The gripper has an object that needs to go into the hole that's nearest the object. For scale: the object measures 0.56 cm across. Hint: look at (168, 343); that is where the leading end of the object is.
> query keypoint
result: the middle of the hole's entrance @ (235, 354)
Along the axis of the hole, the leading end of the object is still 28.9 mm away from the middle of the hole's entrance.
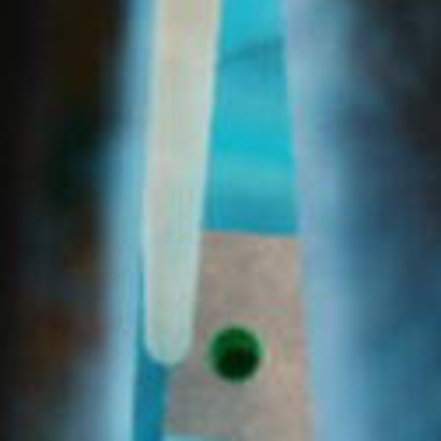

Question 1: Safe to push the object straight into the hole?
No. Swing the object's top 4° to the left, pivoting on its leading end. Shift the object 7.6 mm to the right and 3.7 mm toward the top of the picture. Then push it straight in.
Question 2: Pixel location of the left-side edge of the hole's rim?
(211, 354)
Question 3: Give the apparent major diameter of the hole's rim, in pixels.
51 px
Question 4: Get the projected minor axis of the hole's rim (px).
48 px
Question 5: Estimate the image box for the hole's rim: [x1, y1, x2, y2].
[211, 328, 259, 379]
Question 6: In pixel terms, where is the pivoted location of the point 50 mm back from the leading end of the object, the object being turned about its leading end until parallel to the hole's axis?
(134, 249)
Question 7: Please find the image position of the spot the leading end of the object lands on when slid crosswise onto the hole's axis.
(228, 312)
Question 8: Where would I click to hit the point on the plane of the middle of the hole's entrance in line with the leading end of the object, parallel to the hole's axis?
(181, 381)
